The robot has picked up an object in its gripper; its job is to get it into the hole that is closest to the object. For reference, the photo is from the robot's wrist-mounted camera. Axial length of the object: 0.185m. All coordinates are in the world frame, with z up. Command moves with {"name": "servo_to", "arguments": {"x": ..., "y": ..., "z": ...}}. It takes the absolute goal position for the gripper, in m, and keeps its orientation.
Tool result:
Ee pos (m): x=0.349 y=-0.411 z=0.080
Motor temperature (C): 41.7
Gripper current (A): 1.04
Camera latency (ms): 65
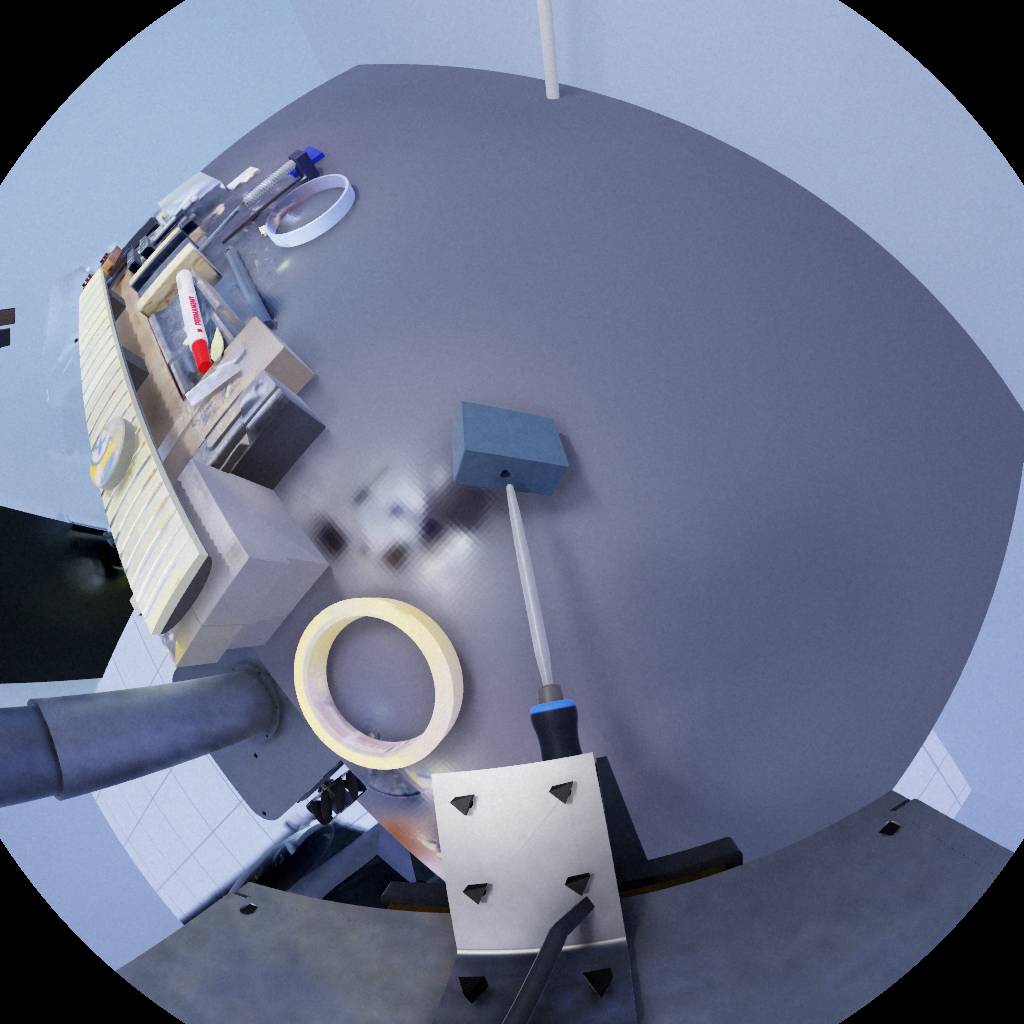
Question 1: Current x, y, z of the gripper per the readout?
x=0.349 y=-0.411 z=0.080
